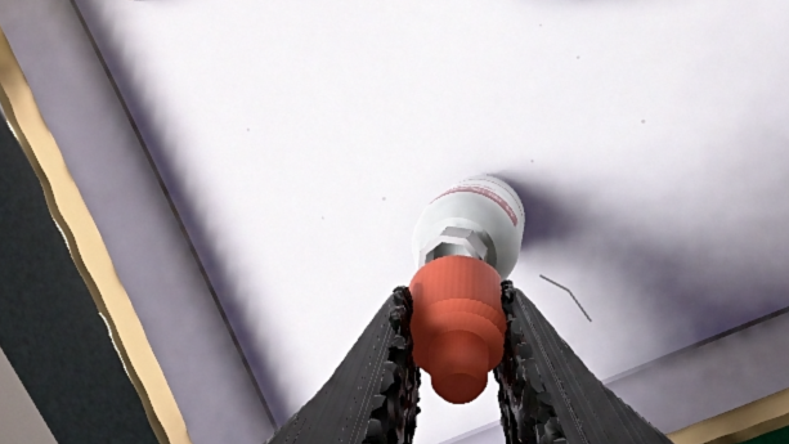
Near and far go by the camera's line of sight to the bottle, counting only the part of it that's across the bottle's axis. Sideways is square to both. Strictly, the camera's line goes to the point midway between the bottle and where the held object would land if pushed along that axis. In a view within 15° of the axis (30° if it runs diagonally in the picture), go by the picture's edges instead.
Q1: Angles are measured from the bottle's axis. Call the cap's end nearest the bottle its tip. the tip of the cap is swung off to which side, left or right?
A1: left
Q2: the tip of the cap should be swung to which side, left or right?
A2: right
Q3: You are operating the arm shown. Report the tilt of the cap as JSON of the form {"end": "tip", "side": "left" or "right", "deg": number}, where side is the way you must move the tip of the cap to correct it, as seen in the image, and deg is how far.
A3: {"end": "tip", "side": "right", "deg": 17}
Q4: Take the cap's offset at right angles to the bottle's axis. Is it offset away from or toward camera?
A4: Away
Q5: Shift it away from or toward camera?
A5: Toward
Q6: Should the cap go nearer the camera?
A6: Yes
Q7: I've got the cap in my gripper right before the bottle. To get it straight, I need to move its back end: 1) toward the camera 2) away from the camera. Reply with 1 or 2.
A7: 1
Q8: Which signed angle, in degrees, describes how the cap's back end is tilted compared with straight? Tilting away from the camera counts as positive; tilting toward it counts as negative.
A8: +14°
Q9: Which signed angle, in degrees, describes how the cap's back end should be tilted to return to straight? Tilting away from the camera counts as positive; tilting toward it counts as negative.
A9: -14°
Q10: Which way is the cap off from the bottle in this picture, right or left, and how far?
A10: Right, 4 mm
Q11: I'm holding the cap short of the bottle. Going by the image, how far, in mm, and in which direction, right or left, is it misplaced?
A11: 4 mm, right
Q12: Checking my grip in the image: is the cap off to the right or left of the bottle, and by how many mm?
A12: Right, 4 mm
